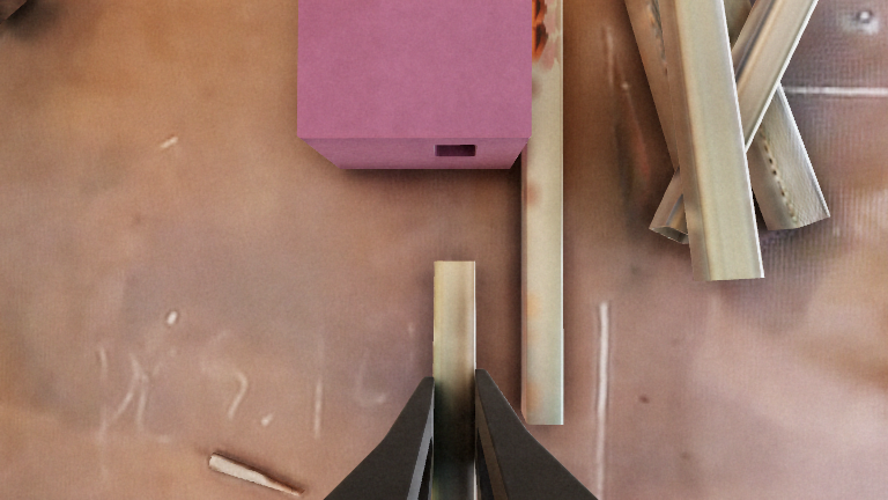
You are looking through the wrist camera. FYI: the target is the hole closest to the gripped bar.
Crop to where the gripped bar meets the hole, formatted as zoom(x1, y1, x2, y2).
zoom(330, 100, 640, 410)
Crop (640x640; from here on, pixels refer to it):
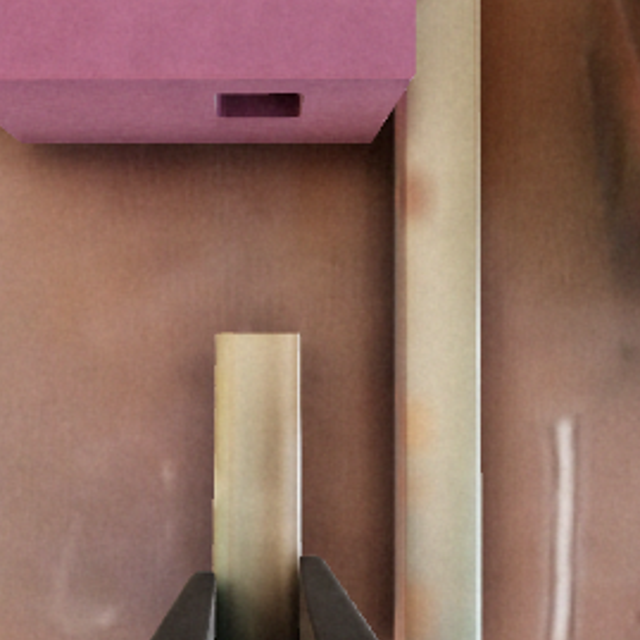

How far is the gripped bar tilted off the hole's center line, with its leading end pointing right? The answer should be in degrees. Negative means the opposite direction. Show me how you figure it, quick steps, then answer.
Leading end at [258, 338]
30 mm back along its center line: [257, 550]
If it were straight, that would be at [258, 544]
The difference has a component of 0.2 px left
At about 6.97 px/mm, that's 0.2 / 6.97 = 0.0 mm
Its back end leans asin(0.0 / 30) = 0° that way
Answer: 0

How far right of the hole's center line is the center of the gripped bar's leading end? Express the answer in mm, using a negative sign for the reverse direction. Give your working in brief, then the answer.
Leading end at [258, 338], hole at [258, 106]
Gap along the axis ≈ 33.6 mm
Pushed straight in, it lands at [259, 109]
Its miss has a component of 1.1 px right
Scale that way ≈ 6.85 px/mm
Offset = 1.1 / 6.85 = 0.2 mm
Answer: 0.2

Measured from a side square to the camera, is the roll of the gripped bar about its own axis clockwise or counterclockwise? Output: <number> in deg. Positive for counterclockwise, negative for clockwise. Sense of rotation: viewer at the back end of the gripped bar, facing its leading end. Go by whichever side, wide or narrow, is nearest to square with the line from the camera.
1

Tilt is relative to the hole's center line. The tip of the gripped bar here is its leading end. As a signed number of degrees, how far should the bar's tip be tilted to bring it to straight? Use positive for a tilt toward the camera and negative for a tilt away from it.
+8°

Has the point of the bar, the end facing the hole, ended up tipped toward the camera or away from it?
Away from it

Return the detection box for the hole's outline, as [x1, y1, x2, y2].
[212, 93, 305, 117]

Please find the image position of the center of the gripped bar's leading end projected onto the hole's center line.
[257, 338]
